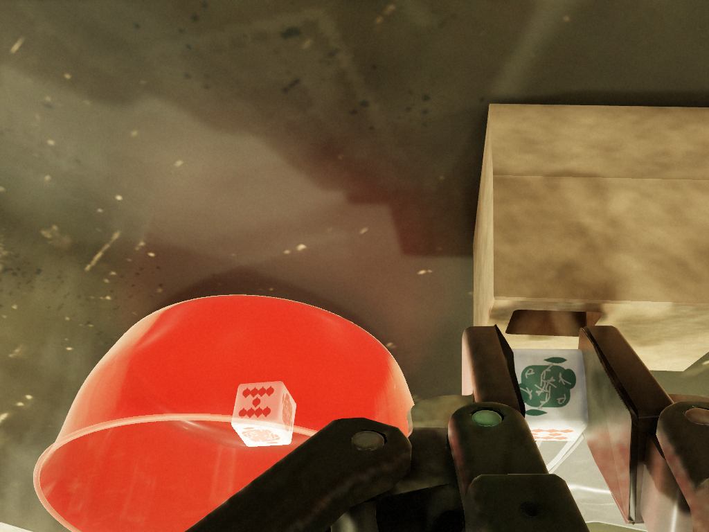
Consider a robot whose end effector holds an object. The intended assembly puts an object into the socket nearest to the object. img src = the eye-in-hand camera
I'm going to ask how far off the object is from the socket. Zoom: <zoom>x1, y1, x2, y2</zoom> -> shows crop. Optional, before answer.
<zoom>440, 310, 640, 510</zoom>
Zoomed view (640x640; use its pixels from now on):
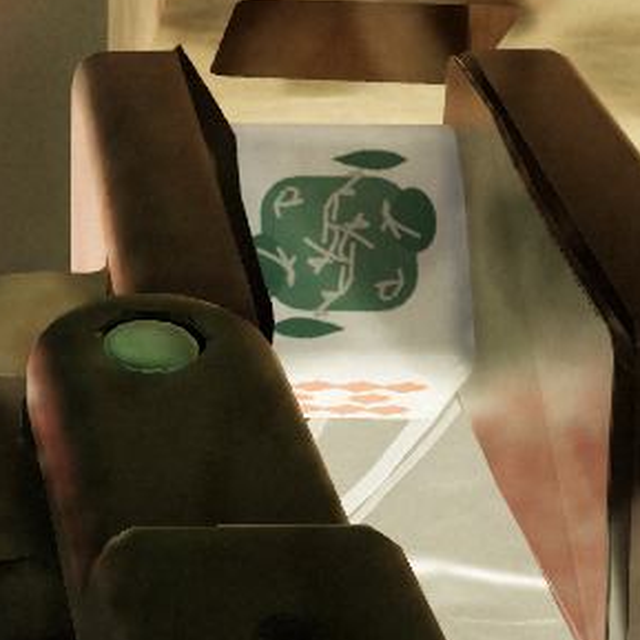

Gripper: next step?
Twist the object 2° clockwise, as seen from its tail end. Move the object 2.8 mm right and 2.5 mm to the near side. Then slide it straight in.

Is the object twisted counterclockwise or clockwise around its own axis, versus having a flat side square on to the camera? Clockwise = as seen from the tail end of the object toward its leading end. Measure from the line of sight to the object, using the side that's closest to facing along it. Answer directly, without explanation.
Clockwise

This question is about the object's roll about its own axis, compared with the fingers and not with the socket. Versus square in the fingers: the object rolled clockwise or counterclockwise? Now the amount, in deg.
4° counterclockwise
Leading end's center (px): (317, 152)
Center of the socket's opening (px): (358, 43)
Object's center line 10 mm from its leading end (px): (325, 305)
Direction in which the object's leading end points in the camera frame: [0.03, -0.93, 0.37]
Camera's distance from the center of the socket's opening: 17.9 cm
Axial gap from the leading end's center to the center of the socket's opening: 6.6 mm
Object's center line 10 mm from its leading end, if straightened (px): (321, 306)
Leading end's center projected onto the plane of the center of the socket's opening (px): (315, 54)
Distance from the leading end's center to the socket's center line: 3.8 mm
